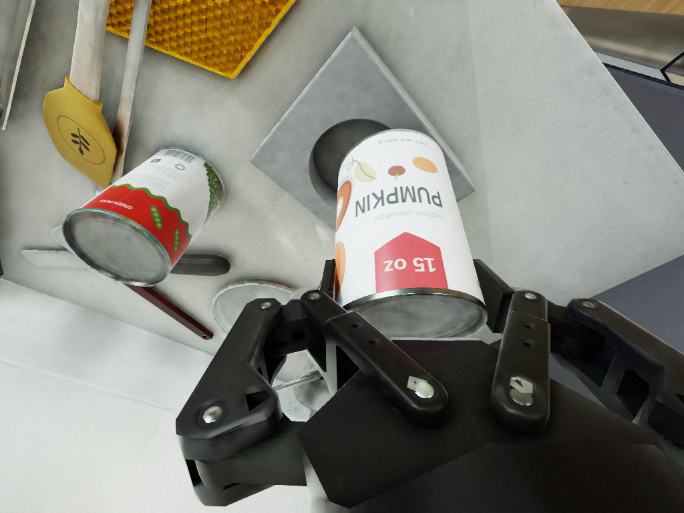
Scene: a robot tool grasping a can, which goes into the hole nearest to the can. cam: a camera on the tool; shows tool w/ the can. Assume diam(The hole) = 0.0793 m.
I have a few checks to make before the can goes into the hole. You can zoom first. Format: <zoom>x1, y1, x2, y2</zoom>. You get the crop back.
<zoom>120, 0, 520, 400</zoom>
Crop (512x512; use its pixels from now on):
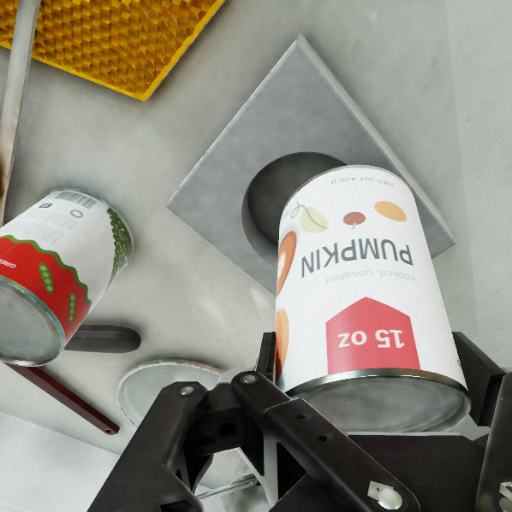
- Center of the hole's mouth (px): (304, 219)
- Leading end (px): (346, 225)
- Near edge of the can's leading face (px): (350, 162)
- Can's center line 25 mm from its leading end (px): (349, 257)
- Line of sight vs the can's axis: 40°
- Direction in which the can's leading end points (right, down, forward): [0.02, -0.82, 0.57]
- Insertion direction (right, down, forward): [0.08, -0.67, 0.74]
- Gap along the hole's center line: 0.022 m
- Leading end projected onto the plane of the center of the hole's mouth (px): (344, 208)
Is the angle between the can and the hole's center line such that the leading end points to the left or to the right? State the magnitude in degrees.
Left, 2°
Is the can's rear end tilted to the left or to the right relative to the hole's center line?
Right
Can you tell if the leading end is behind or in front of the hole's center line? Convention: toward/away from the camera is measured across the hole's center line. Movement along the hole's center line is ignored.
In front
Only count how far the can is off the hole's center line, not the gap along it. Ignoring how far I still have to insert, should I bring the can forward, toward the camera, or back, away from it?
I should bring it back.
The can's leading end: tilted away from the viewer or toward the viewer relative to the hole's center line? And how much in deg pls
Toward, 13°
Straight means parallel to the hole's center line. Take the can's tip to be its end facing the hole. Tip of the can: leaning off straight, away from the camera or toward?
Toward
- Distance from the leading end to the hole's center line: 0.025 m
